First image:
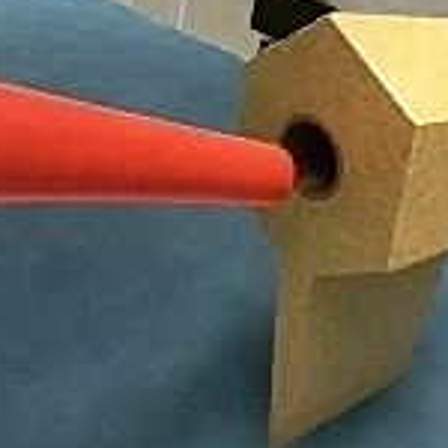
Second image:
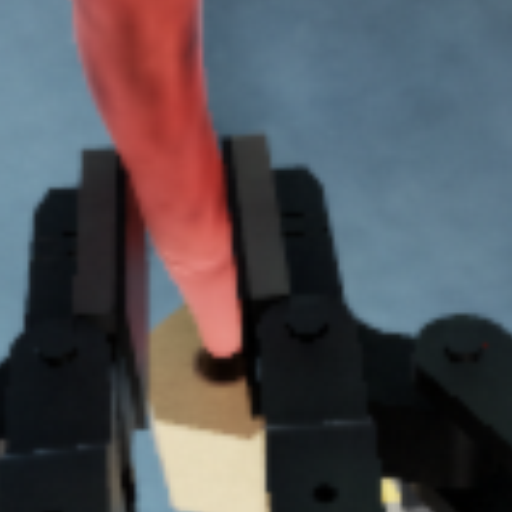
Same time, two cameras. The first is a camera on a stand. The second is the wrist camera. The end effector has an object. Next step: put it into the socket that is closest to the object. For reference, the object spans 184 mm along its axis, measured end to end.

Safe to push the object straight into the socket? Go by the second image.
No. Swing the object's rear end 16 degrees away from the camera, pivoting on its leading end. Shift the object 1.8 mm toward the camera. Then slide it straight in.
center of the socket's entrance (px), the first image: [308, 157]
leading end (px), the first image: [272, 175]
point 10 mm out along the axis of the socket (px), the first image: [251, 167]
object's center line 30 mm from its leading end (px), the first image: [56, 148]
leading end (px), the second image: [222, 337]
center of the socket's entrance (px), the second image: [225, 361]
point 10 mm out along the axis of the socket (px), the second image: [222, 334]
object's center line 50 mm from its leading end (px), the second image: [205, 241]
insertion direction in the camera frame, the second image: [0.00, 0.50, 0.87]
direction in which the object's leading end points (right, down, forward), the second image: [-0.02, 0.25, 0.97]
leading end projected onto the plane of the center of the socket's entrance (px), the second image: [224, 354]
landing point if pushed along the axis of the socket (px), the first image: [305, 169]
